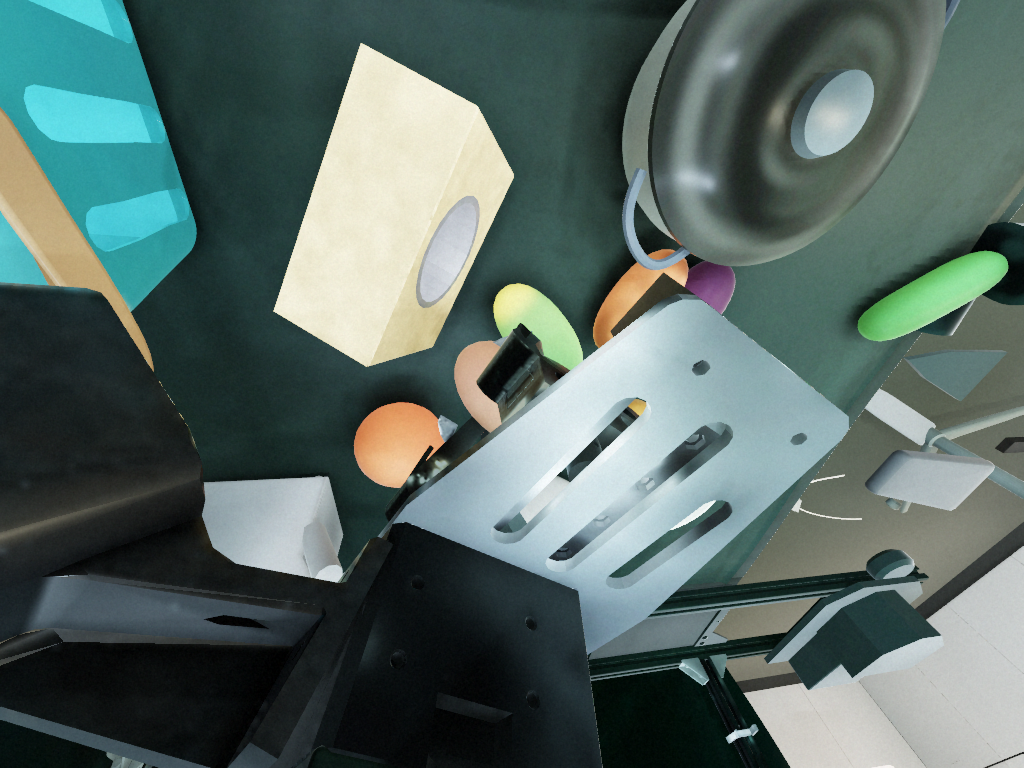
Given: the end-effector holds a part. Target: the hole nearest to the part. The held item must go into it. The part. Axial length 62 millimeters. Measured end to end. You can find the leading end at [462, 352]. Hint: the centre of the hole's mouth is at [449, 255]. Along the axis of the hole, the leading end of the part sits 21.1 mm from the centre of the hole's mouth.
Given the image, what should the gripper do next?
Swing the part's rear end 10° up in the image and 5° away from the camera, pivoting on its leading end. Move the part 34.6 mm up in the image and 17.6 mm toward the camera. Then slide it straight in.
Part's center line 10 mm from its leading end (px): [477, 365]
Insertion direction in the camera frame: [-0.86, -0.50, 0.05]
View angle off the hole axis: 69°
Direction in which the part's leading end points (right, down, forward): [-0.75, -0.65, 0.11]
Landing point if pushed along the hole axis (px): [425, 330]
